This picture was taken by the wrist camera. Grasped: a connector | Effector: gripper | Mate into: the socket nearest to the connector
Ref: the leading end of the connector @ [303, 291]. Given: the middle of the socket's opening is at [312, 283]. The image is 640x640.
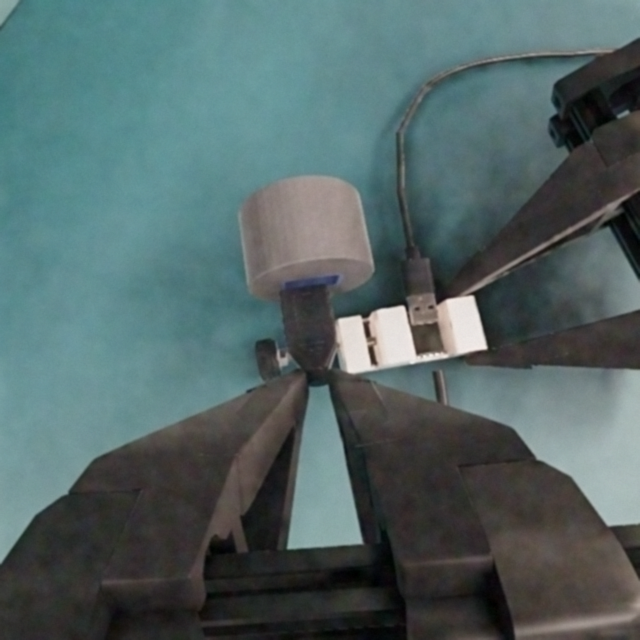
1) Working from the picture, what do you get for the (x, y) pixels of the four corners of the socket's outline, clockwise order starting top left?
[284, 281], [340, 274], [337, 284], [285, 291]

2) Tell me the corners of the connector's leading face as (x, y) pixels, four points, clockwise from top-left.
[278, 289], [327, 281], [326, 294], [280, 301]

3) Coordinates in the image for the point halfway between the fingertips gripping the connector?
[317, 378]

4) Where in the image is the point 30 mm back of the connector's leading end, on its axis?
[316, 370]

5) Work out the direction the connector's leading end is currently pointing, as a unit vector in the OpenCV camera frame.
[-0.16, -0.90, 0.41]

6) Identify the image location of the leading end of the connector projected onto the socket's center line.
[312, 286]

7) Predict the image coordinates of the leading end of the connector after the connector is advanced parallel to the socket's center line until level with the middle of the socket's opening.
[302, 288]

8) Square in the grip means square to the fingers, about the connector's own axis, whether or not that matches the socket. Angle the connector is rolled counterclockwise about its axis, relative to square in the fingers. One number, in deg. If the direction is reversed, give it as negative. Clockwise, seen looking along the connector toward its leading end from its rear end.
-4

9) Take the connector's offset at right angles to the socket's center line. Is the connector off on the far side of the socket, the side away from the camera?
Yes

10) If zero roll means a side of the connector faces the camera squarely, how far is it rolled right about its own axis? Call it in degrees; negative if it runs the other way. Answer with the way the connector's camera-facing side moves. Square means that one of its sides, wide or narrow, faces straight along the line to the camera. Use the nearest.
2

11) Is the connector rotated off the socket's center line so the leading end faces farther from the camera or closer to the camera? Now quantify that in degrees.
farther, 11°

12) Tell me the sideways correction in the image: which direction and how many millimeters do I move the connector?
Right, 3.6 mm

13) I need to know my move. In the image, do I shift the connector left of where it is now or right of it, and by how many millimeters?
Right of it, 3.6 mm

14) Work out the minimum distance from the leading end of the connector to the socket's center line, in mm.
5.3 mm
